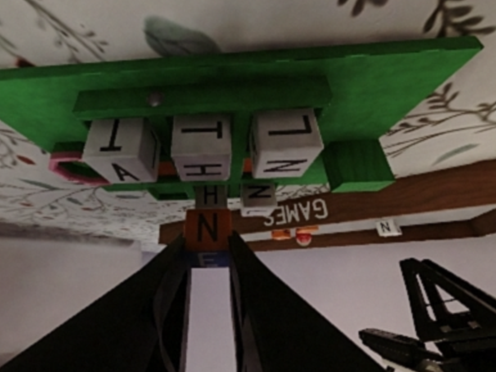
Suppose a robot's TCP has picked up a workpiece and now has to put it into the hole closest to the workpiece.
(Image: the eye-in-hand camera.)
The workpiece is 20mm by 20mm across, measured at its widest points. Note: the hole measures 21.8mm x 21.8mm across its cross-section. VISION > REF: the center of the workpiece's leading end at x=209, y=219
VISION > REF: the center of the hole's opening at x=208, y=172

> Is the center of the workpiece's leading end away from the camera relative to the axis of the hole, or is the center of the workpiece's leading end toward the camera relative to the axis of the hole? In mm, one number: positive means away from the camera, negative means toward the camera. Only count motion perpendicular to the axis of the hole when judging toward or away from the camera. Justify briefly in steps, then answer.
Leading end at x=209, y=219, hole at x=208, y=172
Gap along the axis ≈ 26.3 mm
Pushed straight in, it lands at x=208, y=172
Its miss has a component of 0.2 px away from the camera
Scale that way ≈ 0.88 px/mm
Offset = 0.2 / 0.88 = 0.2 mm
So: 0.2

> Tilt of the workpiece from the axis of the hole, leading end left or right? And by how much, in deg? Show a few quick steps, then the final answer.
Leading end at x=209, y=219
20 mm back along its center line: x=208, y=259
If it were straight, that would be at x=209, y=263
The difference has a component of 0.7 px left
At about 2.3 px/mm, that's 0.7 / 2.3 = 0.3 mm
Its back end leans asin(0.3 / 20) = 1° that way, so its leading end points right
So: Right, 1°

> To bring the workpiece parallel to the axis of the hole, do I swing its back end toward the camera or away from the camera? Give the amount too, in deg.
Away, 19°
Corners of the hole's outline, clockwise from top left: x=183, y=161, x=231, y=159, x=230, y=180, x=191, y=182
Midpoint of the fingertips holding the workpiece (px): x=209, y=243
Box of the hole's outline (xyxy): [183, 159, 231, 182]
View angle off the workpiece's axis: 57°
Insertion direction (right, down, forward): [-0.01, -0.92, 0.38]
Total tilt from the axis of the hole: 19°
